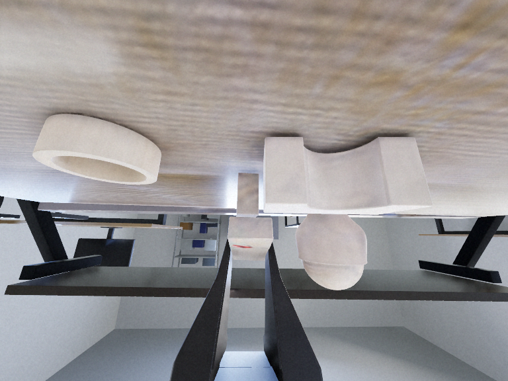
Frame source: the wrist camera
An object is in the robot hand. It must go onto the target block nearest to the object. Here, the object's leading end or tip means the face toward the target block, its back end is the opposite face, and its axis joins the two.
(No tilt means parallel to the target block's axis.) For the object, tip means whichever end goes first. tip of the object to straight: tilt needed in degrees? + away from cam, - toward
-20°

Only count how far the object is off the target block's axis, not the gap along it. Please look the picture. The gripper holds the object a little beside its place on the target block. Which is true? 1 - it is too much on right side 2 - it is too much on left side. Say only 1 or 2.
1

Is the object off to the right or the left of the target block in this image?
The right

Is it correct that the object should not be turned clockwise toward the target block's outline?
No
